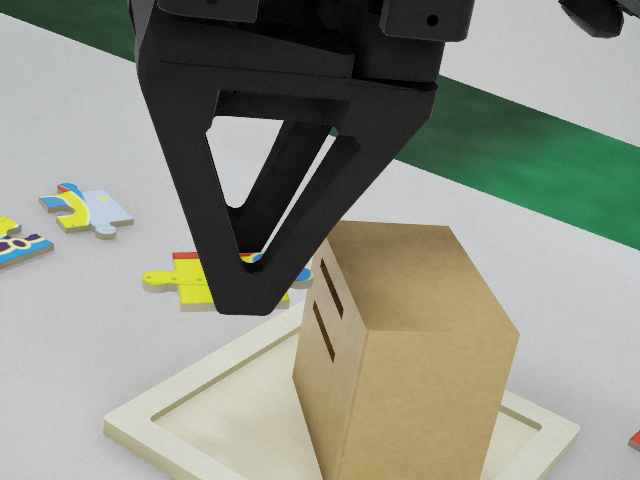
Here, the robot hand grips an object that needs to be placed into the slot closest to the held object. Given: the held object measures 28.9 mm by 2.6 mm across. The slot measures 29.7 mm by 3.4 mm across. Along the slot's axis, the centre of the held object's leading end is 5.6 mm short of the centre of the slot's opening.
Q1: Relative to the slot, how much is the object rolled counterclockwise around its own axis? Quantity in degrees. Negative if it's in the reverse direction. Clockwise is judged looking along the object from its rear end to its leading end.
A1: 1
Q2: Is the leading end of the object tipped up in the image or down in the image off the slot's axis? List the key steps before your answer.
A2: Leading end at (313, 277)
30 mm back along its center line: (206, 280)
If it were straight, that would be at (206, 273)
The difference has a component of 6.9 px down in the image
At about 3.66 px/mm, that's 6.9 / 3.66 = 1.9 mm
Its rear end leans asin(1.9 / 30) = 4° that way, so its leading end points up in the image
Answer: Up
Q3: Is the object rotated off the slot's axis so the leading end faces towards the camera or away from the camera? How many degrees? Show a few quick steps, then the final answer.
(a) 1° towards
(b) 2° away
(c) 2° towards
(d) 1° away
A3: If it were straight, the object would be seen about 76° from end-on
It's seen about 78° from end-on
Its rear end leans 78 - 76 = 2° away from the camera, so its leading end points towards the camera
Answer: c
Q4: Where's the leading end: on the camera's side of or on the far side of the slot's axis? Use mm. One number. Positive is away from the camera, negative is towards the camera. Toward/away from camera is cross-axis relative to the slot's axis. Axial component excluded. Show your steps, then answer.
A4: Leading end at (313, 277), slot at (331, 287)
Gap along the axis ≈ 5.6 mm
Pushed straight in, it lands at (332, 278)
Its miss has a component of 1.1 px towards the camera
Scale that way ≈ 0.92 px/mm
Offset = 1.1 / 0.92 = 1.2 mm
Answer: -1.2
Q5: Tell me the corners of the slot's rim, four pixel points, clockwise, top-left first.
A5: (321, 256), (343, 309), (341, 320), (320, 266)
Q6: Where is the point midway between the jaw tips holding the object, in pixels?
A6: (236, 285)
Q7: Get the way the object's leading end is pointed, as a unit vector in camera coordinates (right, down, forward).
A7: [0.98, -0.02, 0.21]
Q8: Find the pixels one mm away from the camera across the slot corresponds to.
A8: 0.9
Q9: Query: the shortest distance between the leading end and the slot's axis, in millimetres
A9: 2.7 mm
